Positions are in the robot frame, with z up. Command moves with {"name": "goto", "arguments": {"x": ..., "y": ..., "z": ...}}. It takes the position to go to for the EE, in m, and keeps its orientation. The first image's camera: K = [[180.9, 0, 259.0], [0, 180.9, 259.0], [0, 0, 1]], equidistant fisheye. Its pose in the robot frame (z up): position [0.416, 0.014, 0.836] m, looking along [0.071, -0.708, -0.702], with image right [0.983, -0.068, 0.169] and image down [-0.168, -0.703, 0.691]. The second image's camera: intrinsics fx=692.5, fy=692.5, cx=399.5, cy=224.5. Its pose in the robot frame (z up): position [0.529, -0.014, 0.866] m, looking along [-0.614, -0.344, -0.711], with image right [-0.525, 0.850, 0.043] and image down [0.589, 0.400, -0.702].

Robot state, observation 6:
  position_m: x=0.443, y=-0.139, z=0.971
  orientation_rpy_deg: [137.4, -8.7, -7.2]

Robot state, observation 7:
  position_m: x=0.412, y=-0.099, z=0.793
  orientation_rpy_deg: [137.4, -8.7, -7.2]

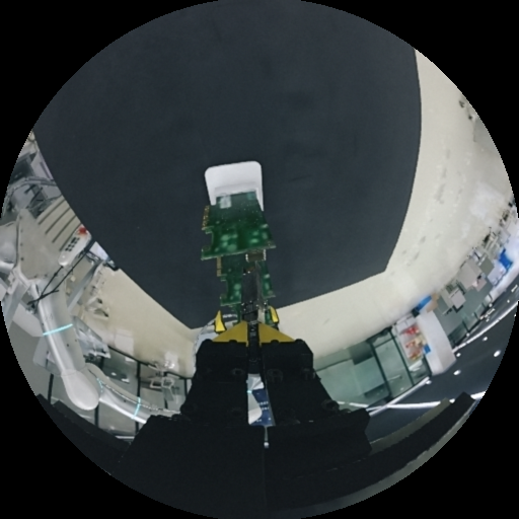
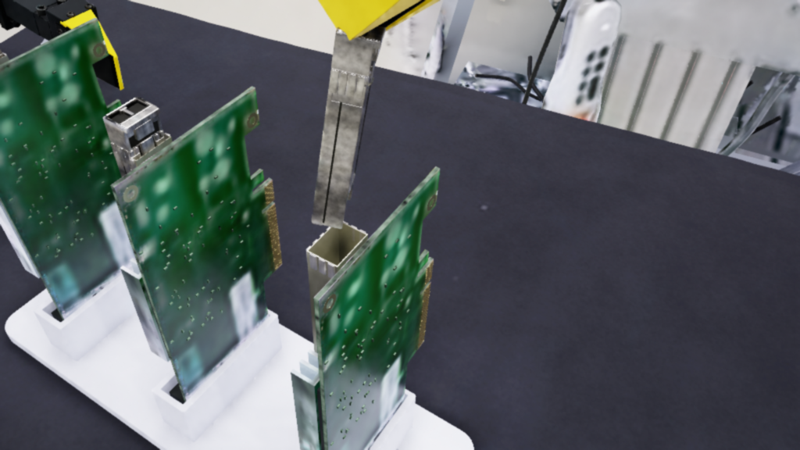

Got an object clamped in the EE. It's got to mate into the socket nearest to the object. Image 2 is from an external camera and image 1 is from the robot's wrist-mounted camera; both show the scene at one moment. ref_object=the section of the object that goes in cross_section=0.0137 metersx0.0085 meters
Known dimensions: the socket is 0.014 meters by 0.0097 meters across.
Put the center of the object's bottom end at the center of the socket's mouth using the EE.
{"name": "goto", "arguments": {"x": 0.417, "y": -0.094, "z": 0.788}}
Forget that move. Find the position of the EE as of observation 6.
x=0.443, y=-0.139, z=0.971
